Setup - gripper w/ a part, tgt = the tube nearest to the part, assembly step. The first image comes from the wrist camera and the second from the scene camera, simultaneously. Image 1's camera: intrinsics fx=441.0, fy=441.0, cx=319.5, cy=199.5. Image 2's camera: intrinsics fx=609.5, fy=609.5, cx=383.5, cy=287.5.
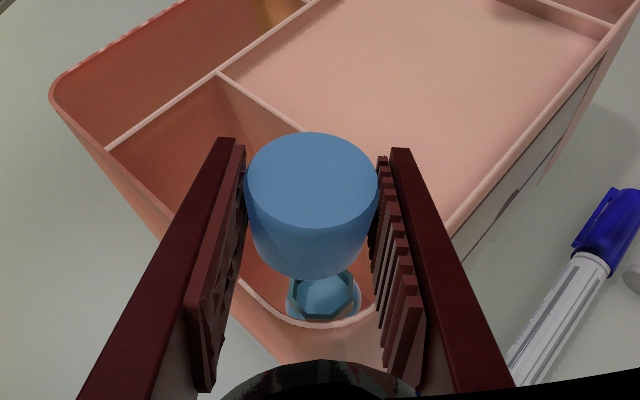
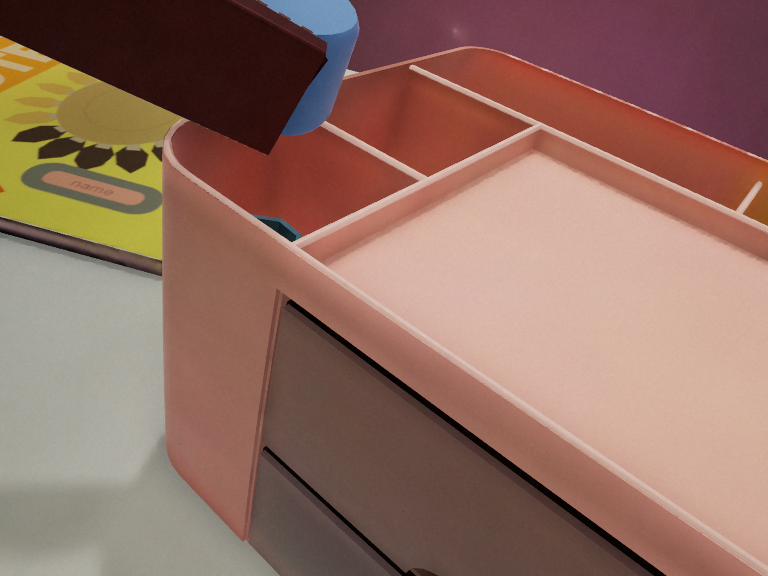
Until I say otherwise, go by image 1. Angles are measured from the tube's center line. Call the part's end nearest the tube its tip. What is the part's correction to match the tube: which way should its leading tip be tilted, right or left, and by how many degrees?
Right, 9 degrees
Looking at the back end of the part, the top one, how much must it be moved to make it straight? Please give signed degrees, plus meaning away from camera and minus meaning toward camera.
-5°
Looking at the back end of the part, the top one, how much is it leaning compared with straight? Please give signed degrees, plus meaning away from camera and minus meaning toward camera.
+5°
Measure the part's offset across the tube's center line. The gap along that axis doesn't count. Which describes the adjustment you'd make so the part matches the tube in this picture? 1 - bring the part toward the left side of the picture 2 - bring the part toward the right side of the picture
2
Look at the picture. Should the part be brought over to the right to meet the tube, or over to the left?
right
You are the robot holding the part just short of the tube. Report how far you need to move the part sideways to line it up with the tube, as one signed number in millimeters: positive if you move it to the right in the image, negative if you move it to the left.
+1 mm
